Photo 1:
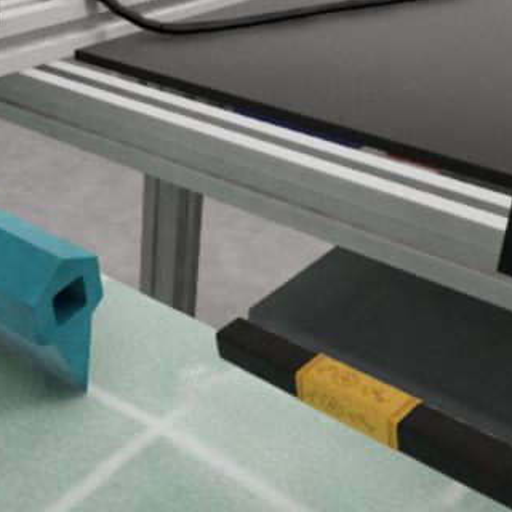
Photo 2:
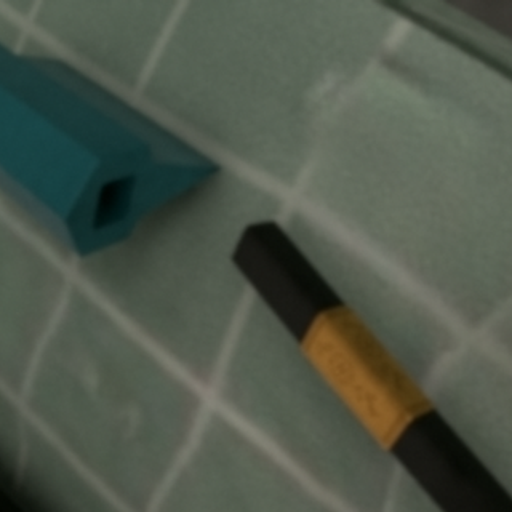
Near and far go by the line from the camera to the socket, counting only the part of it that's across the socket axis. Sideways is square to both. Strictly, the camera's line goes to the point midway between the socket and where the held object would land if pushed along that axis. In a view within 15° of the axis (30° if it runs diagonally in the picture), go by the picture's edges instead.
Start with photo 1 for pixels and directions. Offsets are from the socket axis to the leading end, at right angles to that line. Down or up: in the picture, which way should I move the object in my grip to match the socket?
down

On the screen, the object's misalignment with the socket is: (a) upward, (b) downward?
(a) upward

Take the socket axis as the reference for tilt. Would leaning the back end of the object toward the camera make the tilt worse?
Yes

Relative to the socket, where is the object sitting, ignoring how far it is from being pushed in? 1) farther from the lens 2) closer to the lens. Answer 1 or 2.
1

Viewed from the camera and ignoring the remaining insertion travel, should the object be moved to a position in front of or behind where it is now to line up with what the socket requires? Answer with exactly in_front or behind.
in_front
